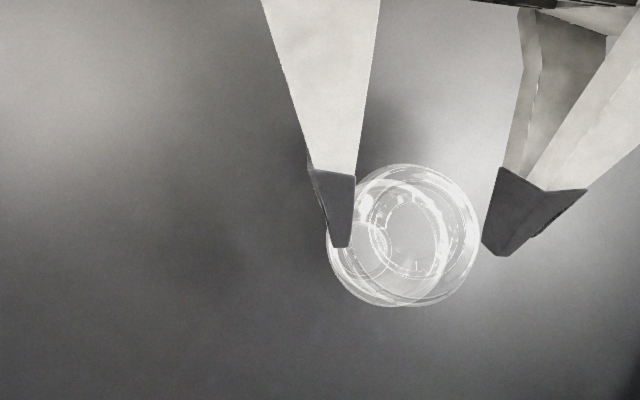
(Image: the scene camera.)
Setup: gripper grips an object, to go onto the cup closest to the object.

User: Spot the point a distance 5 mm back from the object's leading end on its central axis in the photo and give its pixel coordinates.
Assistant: (414, 230)
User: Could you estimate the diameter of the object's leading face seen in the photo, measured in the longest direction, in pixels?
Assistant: 145
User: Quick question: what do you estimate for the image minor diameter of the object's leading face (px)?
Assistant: 133
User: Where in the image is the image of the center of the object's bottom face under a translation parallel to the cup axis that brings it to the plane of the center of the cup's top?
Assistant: (405, 234)
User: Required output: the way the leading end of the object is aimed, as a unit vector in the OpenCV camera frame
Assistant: [-0.13, 0.22, 0.97]
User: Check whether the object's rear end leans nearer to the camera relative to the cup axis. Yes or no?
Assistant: yes
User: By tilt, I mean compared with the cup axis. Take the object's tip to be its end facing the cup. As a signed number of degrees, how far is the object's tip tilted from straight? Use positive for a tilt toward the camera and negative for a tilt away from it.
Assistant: -3°
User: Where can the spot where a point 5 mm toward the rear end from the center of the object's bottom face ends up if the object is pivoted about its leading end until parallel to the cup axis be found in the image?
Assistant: (415, 230)
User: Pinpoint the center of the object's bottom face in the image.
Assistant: (409, 232)
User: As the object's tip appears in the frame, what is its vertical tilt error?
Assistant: Tip tilted down
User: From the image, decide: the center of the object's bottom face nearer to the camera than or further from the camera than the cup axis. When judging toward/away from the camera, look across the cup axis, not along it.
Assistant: further
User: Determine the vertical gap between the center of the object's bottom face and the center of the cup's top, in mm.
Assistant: 3.7
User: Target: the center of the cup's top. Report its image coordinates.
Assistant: (390, 240)
